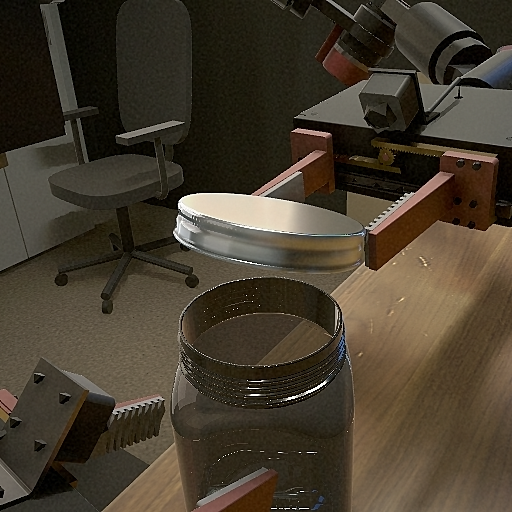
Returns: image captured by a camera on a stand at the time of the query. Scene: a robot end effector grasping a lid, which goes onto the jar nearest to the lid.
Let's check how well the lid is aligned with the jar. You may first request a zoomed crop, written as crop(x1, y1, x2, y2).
crop(150, 170, 440, 460)
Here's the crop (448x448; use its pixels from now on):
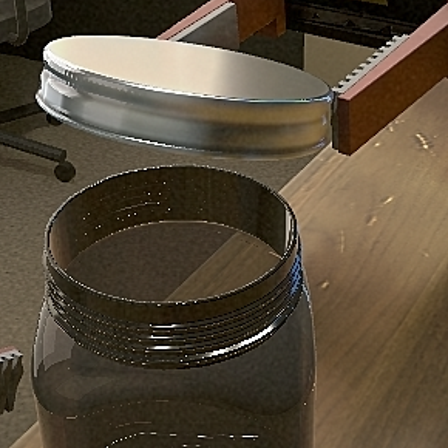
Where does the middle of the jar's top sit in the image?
x=170, y=225
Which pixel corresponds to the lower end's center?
x=180, y=116
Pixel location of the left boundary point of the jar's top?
x=44, y=232
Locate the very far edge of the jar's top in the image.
x=167, y=164
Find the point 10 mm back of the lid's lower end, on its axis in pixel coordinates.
x=185, y=82
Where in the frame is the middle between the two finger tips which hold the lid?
x=242, y=96
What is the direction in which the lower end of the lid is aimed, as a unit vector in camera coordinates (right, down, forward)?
[-0.15, 0.96, 0.25]
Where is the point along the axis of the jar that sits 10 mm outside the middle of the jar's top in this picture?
x=168, y=197
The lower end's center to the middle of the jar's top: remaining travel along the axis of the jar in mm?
33.5 mm
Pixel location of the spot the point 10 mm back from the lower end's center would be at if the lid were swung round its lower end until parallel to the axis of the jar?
x=178, y=84
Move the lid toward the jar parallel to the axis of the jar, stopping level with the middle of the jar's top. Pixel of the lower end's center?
x=185, y=214
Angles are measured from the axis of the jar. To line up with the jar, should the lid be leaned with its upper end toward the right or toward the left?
Its upper end should be leaned toward the left.
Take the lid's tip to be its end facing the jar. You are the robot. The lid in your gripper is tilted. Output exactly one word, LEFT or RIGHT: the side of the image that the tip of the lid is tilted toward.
LEFT
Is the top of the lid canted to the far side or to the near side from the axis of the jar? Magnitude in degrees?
11.8° to the far side
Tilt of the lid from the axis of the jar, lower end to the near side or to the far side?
Near side
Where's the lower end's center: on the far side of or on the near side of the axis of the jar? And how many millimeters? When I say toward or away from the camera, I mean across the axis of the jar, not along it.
5.8 mm to the far side
